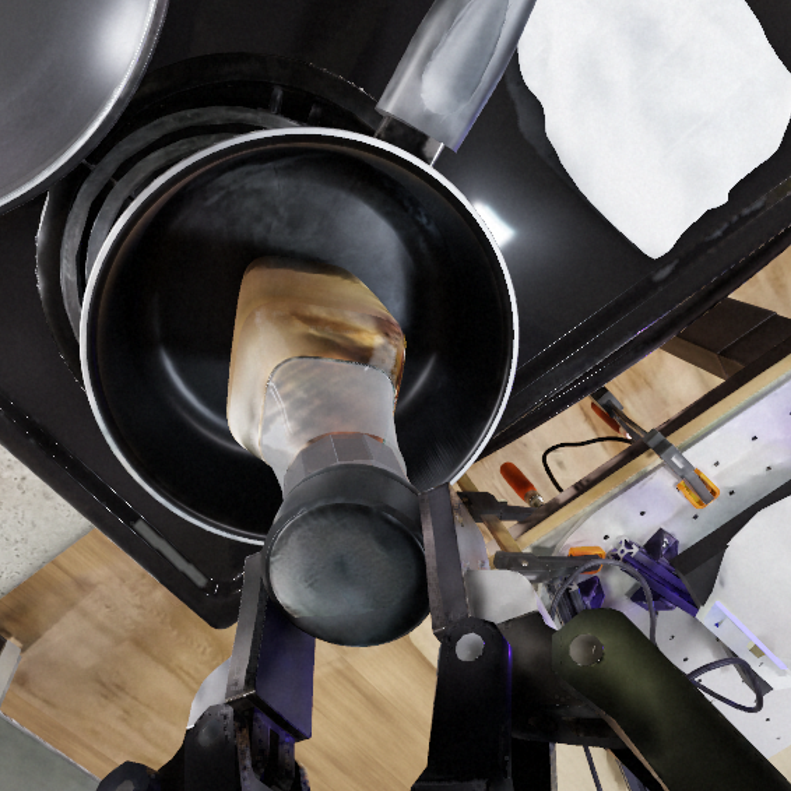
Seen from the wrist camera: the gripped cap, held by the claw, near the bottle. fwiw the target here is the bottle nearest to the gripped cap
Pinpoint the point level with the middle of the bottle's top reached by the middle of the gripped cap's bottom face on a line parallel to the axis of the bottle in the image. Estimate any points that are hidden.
(354, 520)

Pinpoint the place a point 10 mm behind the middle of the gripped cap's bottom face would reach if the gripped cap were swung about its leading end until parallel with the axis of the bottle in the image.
(364, 558)

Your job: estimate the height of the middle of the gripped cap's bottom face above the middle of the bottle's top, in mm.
6

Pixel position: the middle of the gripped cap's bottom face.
(357, 534)

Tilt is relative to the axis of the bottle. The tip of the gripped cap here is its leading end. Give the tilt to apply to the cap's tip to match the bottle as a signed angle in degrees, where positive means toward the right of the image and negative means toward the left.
-14.5°

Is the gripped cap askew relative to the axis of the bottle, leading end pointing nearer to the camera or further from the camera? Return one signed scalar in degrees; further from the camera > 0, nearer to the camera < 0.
8.4

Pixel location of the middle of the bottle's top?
(353, 520)

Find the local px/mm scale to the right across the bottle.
3.9

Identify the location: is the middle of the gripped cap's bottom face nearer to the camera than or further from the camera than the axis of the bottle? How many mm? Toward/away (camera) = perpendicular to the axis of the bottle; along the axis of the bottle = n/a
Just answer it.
0 mm
